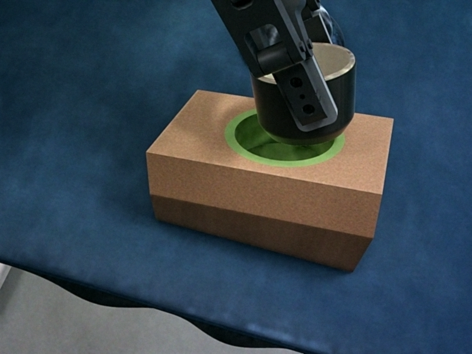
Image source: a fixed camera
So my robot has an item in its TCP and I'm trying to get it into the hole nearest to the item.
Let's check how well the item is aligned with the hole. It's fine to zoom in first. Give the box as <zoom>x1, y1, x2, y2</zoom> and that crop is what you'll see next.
<zoom>180, 40, 410, 270</zoom>
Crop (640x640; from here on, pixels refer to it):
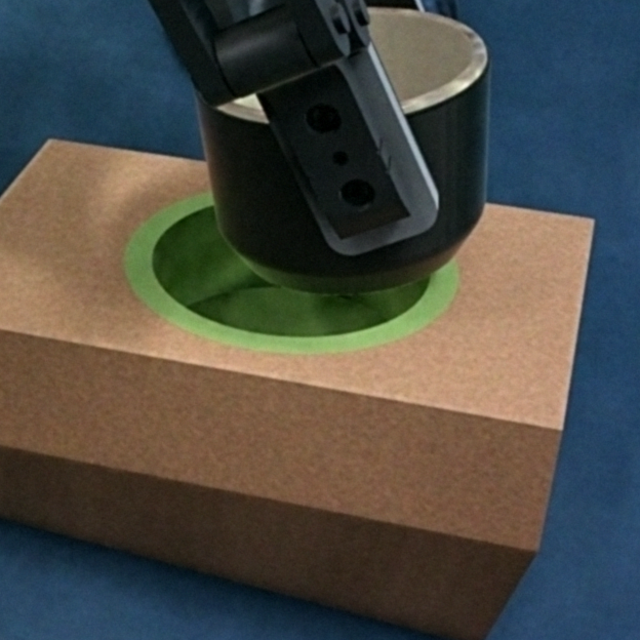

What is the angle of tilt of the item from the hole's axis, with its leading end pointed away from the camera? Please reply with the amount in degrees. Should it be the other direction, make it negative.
-1

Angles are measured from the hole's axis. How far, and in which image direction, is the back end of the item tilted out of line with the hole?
8° to the left

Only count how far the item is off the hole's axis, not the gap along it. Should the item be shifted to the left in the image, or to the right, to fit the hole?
It should be shifted to the left.

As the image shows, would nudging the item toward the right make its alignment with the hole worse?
Yes

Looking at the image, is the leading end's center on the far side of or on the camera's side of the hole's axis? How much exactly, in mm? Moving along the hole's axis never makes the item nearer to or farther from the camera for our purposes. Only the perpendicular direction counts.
1 mm to the camera's side

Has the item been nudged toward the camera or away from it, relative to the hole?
Toward it

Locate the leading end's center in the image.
(352, 240)

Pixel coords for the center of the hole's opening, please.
(290, 261)

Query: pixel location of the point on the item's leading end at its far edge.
(354, 190)

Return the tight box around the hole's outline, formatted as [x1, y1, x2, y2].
[151, 196, 429, 337]

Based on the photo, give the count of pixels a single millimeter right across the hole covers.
4.6

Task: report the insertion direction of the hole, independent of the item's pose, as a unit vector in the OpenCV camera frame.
[-0.01, 0.82, 0.57]

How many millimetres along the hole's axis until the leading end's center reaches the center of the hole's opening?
7 mm

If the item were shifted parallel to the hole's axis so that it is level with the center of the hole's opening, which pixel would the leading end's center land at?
(349, 268)
